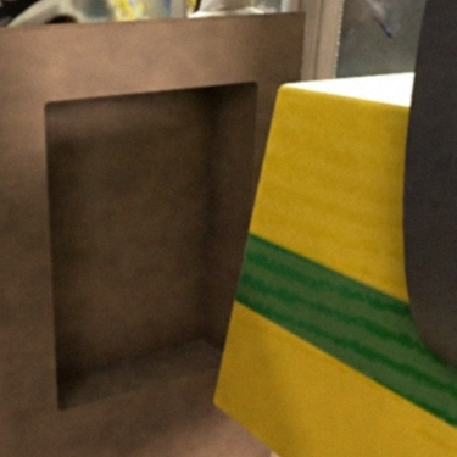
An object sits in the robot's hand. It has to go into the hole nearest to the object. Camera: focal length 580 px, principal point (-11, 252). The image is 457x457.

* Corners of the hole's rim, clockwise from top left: (43, 101), (258, 80), (241, 361), (57, 411)
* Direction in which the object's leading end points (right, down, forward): [-0.45, -0.38, 0.81]
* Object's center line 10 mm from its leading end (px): (382, 264)
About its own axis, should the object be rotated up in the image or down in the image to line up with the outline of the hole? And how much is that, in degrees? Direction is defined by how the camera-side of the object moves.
Down, 1°
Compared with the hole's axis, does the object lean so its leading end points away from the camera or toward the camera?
Toward
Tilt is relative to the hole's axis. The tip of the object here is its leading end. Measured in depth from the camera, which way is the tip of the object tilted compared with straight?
Toward the camera
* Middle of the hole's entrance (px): (156, 249)
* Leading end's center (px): (324, 241)
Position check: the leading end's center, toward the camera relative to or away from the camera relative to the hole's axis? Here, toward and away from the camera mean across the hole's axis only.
Away
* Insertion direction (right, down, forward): [-0.34, -0.25, 0.91]
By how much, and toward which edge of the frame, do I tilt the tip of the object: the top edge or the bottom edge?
6° toward the bottom edge
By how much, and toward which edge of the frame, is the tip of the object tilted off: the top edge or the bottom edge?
6° toward the top edge
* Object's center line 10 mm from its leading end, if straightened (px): (379, 256)
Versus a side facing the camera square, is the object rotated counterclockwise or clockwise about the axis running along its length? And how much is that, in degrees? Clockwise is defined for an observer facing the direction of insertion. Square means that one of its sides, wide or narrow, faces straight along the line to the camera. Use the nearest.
Counterclockwise, 23°
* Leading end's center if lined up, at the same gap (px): (217, 274)
